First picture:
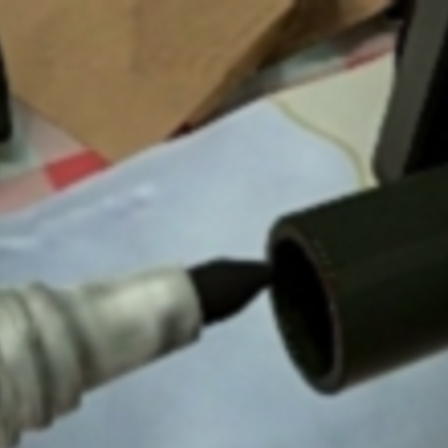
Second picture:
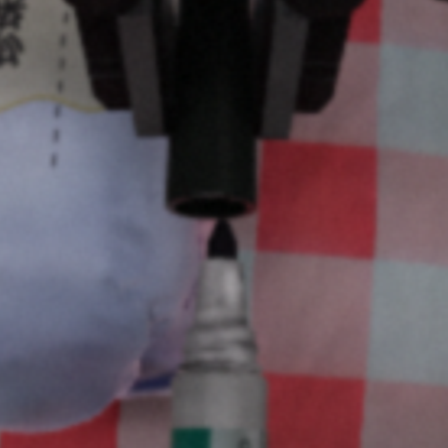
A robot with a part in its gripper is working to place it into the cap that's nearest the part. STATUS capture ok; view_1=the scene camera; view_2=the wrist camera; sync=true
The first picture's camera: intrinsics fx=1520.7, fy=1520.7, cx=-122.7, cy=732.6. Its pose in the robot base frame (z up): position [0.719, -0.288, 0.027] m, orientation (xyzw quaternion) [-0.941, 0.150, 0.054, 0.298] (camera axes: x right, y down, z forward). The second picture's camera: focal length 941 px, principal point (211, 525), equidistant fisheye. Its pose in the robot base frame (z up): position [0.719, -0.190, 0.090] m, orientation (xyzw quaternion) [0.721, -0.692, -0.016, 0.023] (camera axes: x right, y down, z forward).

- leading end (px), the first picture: (270, 272)
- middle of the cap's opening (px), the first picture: (302, 308)
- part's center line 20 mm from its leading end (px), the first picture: (47, 349)
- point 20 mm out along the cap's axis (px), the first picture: (91, 384)
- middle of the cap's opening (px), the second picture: (211, 208)
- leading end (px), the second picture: (222, 219)
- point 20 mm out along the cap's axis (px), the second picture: (209, 319)
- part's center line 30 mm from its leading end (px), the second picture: (219, 397)
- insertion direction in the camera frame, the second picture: [0.01, -1.00, -0.06]
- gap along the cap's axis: 4.0 mm
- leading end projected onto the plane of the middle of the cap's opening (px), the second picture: (222, 196)
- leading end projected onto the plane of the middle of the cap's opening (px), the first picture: (315, 255)
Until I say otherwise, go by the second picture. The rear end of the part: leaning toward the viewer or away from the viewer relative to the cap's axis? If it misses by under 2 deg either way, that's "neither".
neither
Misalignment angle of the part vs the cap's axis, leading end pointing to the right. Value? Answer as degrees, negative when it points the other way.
0
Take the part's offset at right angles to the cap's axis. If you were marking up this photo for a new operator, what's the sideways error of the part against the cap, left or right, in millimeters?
Right, 1.9 mm
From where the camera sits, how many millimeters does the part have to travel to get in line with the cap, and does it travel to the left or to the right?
1.9 mm, to the left
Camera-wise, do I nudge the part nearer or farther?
farther
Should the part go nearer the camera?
No
